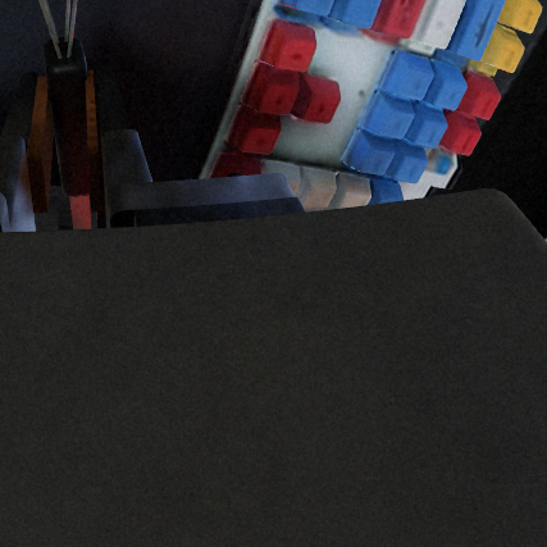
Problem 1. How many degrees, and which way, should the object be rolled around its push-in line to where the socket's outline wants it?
5° clockwise.
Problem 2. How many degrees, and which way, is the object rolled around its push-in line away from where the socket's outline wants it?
5° counterclockwise.
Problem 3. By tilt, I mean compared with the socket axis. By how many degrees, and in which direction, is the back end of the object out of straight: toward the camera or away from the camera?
4°, toward the camera
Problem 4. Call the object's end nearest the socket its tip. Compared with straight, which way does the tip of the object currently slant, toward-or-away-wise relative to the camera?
Away from the camera
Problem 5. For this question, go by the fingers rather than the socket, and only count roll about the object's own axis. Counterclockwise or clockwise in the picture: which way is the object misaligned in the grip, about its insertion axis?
counterclockwise
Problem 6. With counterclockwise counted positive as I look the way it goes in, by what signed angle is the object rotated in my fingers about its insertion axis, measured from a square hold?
6°
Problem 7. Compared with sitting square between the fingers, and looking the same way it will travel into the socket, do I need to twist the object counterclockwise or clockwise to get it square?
clockwise
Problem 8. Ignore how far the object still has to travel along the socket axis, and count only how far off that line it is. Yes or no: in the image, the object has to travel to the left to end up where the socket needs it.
Yes
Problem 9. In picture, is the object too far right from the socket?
Yes
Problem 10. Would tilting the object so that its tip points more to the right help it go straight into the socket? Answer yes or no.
no
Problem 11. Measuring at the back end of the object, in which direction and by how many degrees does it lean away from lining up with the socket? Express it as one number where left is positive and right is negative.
+12°
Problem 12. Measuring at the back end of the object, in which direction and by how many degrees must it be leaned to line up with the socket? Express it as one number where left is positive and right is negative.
-12°
